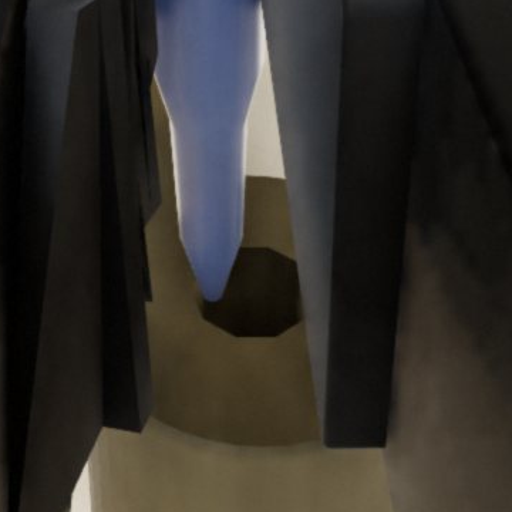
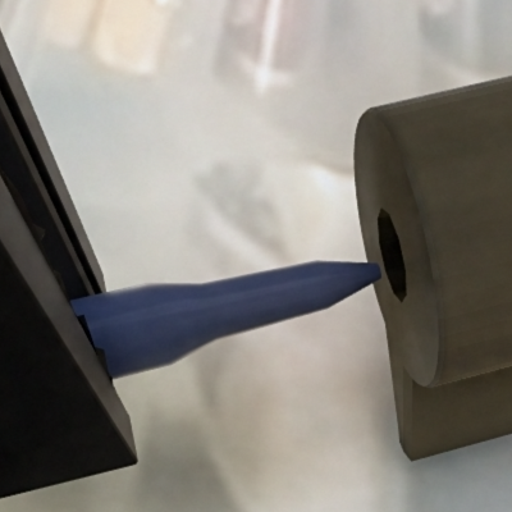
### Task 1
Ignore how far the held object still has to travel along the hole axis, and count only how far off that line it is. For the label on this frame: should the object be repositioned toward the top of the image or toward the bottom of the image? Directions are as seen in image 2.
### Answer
Top
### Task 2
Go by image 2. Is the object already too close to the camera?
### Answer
Yes
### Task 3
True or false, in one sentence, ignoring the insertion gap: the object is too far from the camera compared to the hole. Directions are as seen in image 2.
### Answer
False, it is not too far from the camera.
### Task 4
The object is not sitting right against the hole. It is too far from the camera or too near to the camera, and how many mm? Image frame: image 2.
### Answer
Too near to the camera, by 5.3 mm.
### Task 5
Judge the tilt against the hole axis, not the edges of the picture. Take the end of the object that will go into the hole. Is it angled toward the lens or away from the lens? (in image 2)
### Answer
Away from the lens
